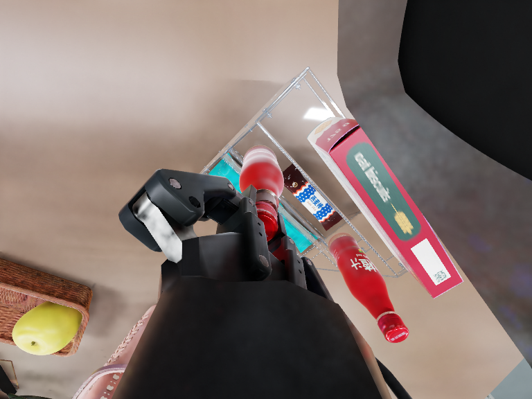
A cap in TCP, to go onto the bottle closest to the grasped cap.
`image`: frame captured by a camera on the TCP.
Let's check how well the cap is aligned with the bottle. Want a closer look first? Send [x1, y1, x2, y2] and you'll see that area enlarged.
[200, 170, 300, 270]
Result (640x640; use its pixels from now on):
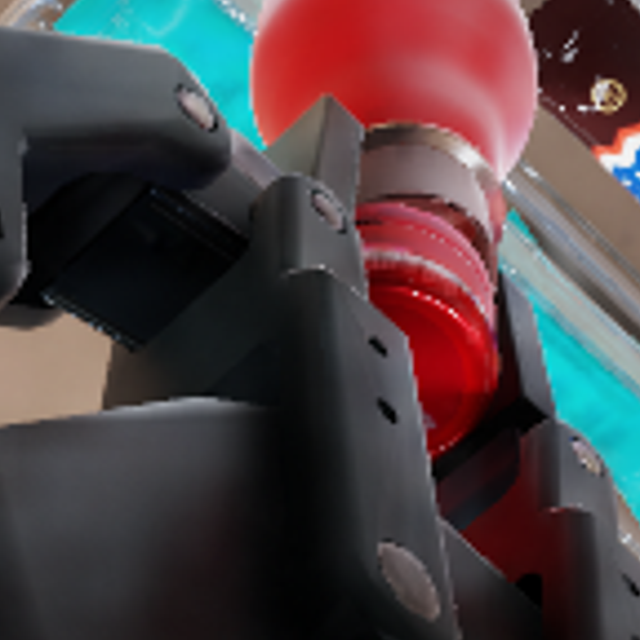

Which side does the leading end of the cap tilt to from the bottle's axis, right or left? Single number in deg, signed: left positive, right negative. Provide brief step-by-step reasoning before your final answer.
Leading end at (379,301)
10 mm back along its center line: (377,341)
If it were straight, that would be at (380,341)
The difference has a component of 3.2 px left
At about 8.44 px/mm, that's 3.2 / 8.44 = 0.4 mm
Its rear end leans asin(0.4 / 10) = 2° that way, so its leading end points right
Final answer: -2

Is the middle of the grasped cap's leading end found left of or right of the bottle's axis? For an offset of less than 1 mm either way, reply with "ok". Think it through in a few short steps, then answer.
Leading end at (379,301), bottle at (408,274)
Gap along the axis ≈ 7.4 mm
Pushed straight on, it lands at (378,275)
Its miss has a component of 29.4 px left
Scale that way ≈ 7.69 px/mm
Offset = 29.4 / 7.69 = 3.8 mm
Final answer: Left

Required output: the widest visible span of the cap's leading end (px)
225

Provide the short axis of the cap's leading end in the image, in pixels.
197

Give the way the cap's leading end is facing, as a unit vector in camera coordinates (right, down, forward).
[-0.01, -0.39, 0.92]

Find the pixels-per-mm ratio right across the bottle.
7.7
